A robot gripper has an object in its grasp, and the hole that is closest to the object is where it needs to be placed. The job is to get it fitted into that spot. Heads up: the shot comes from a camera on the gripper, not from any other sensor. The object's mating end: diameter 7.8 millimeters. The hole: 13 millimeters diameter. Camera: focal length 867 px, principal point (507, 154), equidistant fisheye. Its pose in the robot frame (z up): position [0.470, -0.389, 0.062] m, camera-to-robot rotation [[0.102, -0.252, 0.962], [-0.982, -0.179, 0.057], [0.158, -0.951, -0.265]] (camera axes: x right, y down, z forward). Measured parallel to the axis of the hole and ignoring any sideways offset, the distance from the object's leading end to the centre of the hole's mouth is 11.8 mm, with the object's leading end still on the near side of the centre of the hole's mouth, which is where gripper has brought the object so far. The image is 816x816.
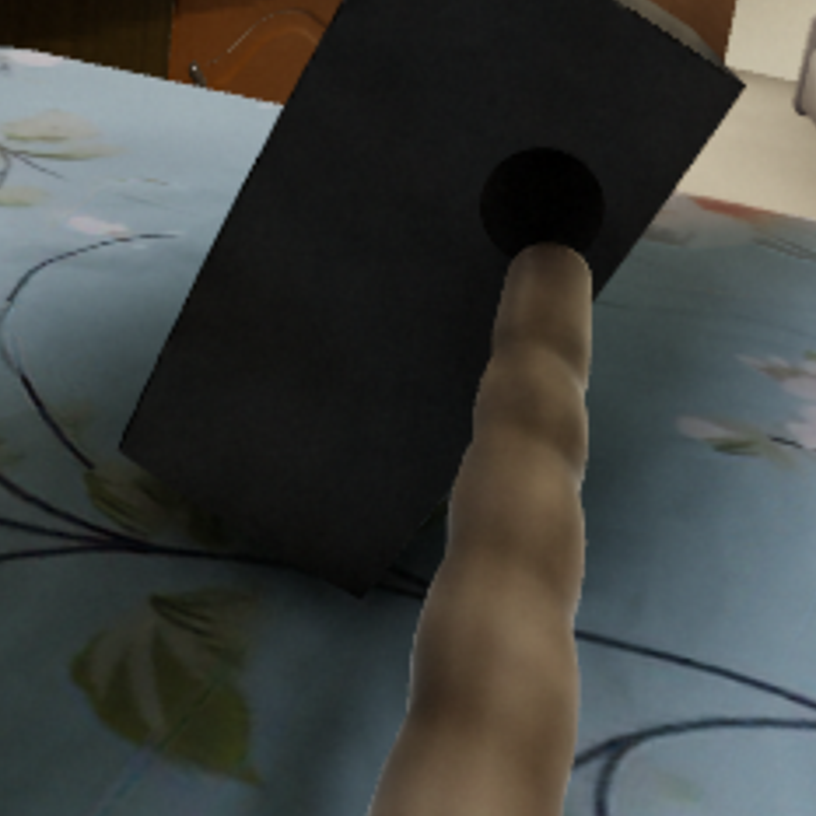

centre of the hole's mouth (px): (542, 208)
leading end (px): (549, 278)
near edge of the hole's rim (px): (552, 148)
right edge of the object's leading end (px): (591, 285)
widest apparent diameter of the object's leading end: 85 px
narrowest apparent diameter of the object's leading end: 77 px
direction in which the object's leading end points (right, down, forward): [0.10, -0.26, 0.96]
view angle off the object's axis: 23°
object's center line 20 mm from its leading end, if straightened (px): (532, 387)
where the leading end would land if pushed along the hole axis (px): (555, 234)
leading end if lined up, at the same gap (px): (533, 249)

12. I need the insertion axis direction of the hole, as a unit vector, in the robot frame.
[1.00, 0.00, 0.00]

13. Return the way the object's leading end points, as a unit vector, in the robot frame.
[1.00, 0.01, 0.00]

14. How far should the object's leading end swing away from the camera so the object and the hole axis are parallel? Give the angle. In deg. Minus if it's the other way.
0

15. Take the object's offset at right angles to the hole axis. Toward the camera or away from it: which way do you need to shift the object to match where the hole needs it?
Toward

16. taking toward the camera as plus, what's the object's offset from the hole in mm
-2.6 mm
